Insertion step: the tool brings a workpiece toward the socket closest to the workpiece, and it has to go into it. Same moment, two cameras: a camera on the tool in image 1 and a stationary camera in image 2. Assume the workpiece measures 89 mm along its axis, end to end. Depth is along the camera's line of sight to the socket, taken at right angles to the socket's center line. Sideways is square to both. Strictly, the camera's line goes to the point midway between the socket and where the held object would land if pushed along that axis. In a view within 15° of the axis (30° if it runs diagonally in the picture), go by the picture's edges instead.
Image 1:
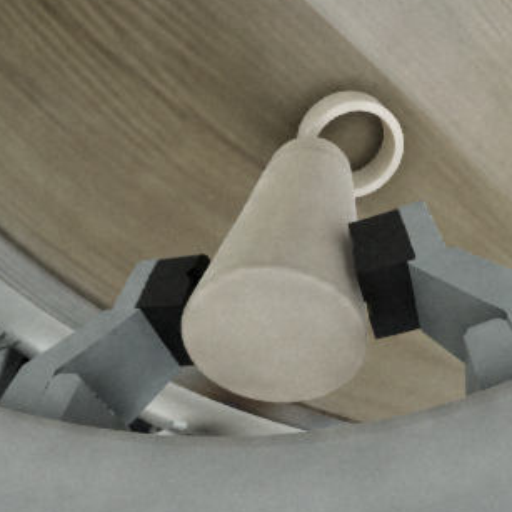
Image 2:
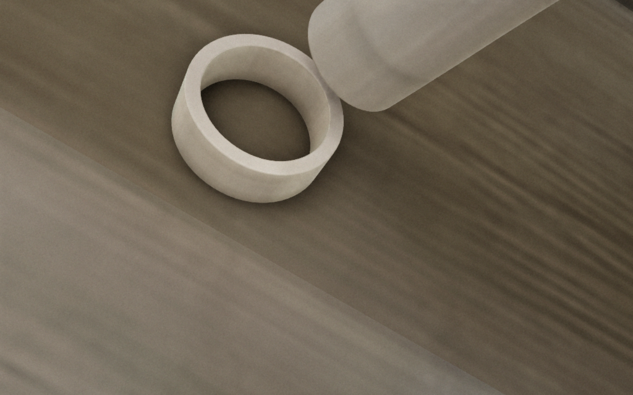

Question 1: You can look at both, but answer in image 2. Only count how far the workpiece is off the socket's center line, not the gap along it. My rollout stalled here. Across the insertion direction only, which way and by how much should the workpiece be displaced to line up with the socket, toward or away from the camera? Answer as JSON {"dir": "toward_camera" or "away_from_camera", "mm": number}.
{"dir": "toward_camera", "mm": 15.5}
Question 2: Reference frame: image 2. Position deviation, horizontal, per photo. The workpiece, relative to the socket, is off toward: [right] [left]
Right
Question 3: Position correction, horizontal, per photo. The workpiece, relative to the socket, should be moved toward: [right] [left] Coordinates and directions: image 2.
Left
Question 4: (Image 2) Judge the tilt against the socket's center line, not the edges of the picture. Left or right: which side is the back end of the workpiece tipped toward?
Right
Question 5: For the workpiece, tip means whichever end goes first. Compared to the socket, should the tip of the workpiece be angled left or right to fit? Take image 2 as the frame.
Right.
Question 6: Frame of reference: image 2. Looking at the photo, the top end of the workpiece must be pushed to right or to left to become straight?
left
